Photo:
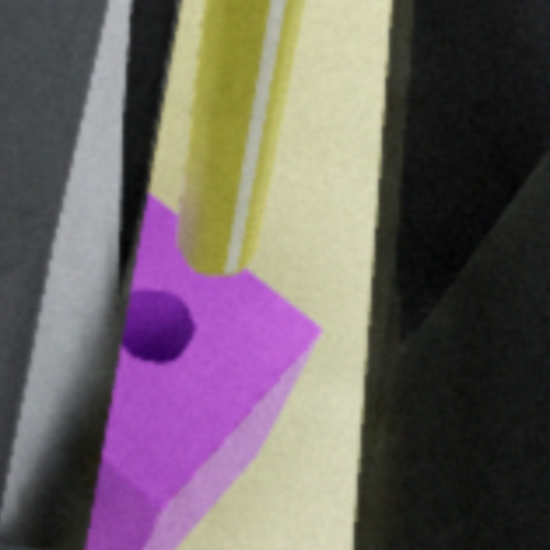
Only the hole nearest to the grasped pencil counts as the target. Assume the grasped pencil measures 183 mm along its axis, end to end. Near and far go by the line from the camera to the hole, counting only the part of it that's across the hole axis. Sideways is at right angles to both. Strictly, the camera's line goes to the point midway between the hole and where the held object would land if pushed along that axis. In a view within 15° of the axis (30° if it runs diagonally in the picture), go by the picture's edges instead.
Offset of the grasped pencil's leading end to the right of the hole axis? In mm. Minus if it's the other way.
2.9
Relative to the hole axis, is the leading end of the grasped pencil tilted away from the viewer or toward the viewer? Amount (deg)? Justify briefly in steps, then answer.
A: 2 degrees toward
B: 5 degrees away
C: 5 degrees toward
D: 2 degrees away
Leading end at (217, 241)
30 mm back along its center line: (243, 74)
If it were straight, that would be at (288, 62)
The difference has a component of 25.8 px toward the viewer
At about 10.03 px/mm, that's 25.8 / 10.03 = 2.6 mm
Its back end leans asin(2.6 / 30) = 5° that way, so its leading end points away from the viewer
=> B
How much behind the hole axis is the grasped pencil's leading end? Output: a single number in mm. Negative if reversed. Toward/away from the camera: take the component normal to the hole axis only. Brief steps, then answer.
Leading end at (217, 241), hole at (153, 325)
Gap along the axis ≈ 27.3 mm
Pushed straight in, it lands at (165, 369)
Its miss has a component of 36.7 px toward the viewer
Scale that way ≈ 8.51 px/mm
Offset = 36.7 / 8.51 = 4.3 mm
=> -4.3
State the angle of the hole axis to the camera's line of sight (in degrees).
29
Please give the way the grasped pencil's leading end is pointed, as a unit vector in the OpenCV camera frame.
[-0.01, 0.49, 0.87]
